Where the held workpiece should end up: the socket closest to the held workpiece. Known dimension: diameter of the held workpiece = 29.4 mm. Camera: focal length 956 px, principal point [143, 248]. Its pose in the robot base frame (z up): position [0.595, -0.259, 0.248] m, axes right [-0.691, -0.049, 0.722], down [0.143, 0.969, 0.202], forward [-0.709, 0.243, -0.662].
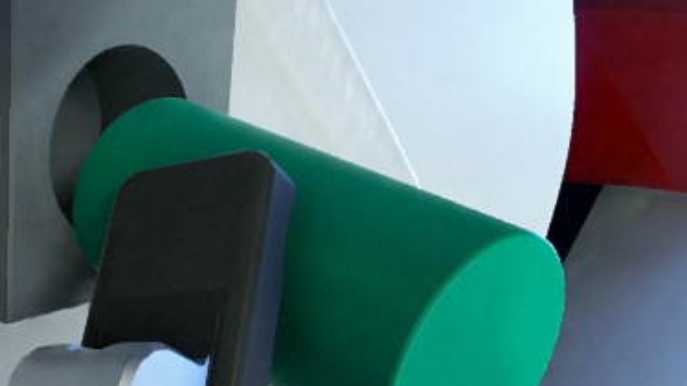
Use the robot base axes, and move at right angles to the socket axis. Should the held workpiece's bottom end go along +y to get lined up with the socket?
No
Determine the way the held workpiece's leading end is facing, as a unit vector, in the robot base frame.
[-0.17, -0.13, -0.98]
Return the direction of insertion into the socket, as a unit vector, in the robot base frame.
[0.00, 0.00, -1.00]
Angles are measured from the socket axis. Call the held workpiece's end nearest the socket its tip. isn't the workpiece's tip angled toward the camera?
no
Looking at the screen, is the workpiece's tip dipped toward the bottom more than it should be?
No
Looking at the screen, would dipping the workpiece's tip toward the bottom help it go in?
Yes
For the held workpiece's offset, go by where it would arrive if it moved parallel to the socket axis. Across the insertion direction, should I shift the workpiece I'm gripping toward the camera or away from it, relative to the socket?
I should shift it toward the camera.
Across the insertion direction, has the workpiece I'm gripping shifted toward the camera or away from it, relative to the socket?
It has shifted away from the camera.
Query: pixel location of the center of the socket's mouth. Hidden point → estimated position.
[125, 146]
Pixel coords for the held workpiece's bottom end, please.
[153, 192]
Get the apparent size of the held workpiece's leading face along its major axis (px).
195 px
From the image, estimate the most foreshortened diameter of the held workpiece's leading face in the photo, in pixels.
145 px
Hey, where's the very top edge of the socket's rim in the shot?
[145, 47]
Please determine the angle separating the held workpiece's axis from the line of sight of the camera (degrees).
42°
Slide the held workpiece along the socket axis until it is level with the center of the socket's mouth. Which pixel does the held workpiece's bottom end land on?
[125, 185]
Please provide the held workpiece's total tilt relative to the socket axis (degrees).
12°
